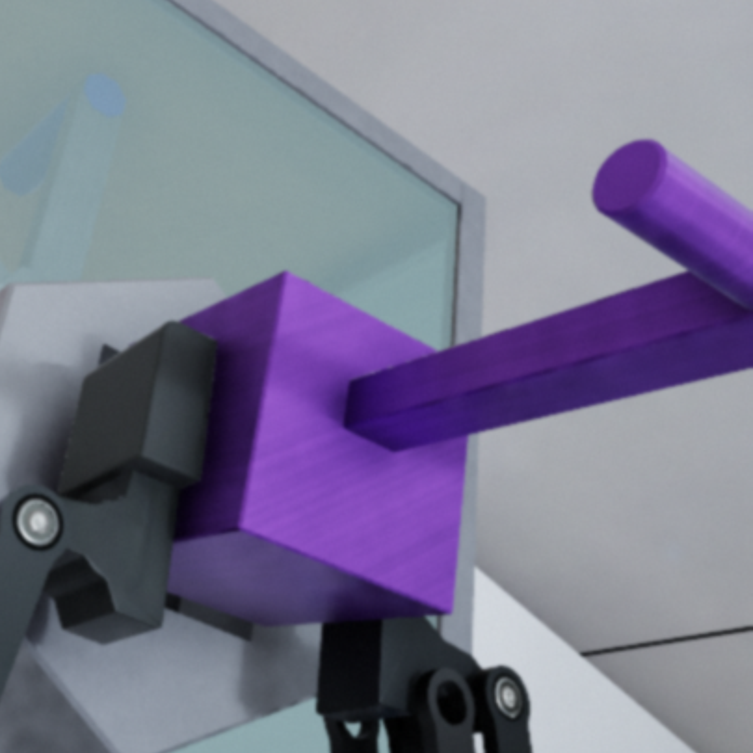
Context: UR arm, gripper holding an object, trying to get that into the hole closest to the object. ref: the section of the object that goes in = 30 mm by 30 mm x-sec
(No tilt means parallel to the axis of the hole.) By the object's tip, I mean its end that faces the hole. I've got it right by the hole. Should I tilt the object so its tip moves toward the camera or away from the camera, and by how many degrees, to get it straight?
Tip toward the camera, 5.1°
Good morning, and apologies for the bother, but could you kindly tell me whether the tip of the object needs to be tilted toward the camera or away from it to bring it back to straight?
Toward
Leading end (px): [196, 484]
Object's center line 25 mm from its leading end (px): [316, 454]
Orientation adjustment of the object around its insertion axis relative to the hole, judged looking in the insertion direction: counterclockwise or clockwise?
clockwise
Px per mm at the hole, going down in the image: 7.4
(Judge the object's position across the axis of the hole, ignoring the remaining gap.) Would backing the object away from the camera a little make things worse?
Yes
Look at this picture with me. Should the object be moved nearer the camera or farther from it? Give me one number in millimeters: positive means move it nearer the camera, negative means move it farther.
+0.8 mm
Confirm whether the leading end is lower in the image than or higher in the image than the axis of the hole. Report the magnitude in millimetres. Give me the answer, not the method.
Lower, 0.3 mm
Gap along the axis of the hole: 3.6 mm
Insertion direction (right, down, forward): [-0.58, 0.36, 0.73]
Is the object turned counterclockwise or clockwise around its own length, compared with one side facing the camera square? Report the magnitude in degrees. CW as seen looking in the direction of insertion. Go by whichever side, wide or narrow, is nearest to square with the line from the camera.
Clockwise, 30.7 degrees
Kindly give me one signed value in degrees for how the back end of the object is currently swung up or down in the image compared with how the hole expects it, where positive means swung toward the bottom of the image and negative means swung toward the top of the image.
+4.3°
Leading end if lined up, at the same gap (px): [191, 484]
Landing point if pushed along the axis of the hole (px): [180, 491]
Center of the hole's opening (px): [176, 490]
